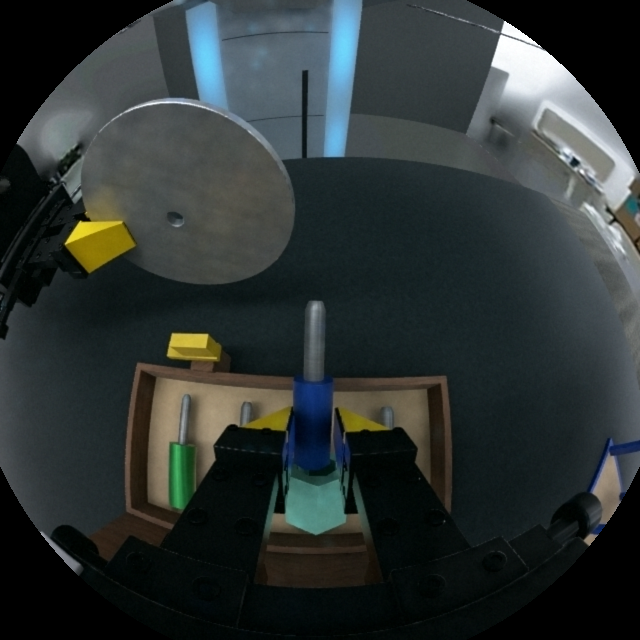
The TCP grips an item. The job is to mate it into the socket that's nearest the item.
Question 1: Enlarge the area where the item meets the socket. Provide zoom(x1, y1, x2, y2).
zoom(180, 330, 390, 540)
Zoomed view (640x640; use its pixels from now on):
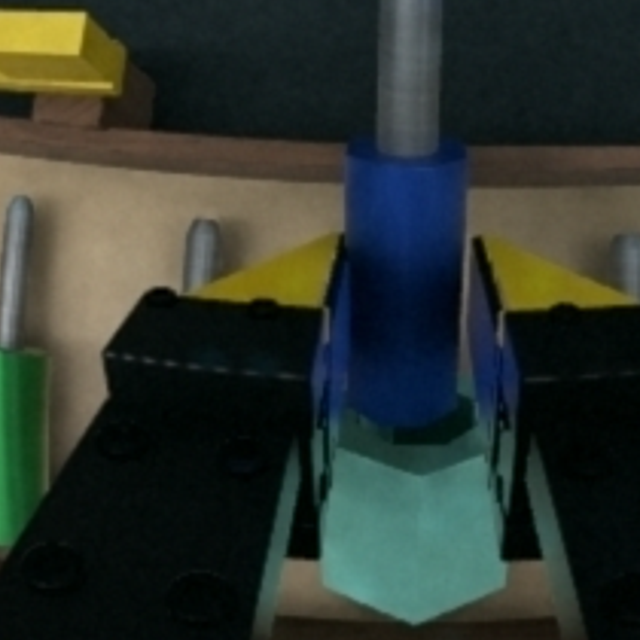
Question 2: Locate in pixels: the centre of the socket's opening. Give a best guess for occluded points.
(417, 412)
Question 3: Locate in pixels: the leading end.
(401, 396)
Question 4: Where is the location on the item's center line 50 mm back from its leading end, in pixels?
(407, 115)
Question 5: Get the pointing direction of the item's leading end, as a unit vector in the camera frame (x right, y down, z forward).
[-0.03, 1.00, 0.04]
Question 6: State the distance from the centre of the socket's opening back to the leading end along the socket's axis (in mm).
3 mm
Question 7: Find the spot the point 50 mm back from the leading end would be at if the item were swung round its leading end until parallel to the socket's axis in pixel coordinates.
(407, 112)
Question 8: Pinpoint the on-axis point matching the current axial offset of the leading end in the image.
(417, 398)
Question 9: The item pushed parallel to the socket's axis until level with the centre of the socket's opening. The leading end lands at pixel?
(400, 410)
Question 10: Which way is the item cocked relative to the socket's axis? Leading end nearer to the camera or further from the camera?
Further
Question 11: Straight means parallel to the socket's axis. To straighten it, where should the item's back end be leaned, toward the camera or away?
It should be leaned away from the camera.
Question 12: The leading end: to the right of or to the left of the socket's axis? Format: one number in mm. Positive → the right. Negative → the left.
-3
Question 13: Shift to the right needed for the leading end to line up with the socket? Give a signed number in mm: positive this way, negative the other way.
3
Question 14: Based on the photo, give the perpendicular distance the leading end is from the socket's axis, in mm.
3 mm
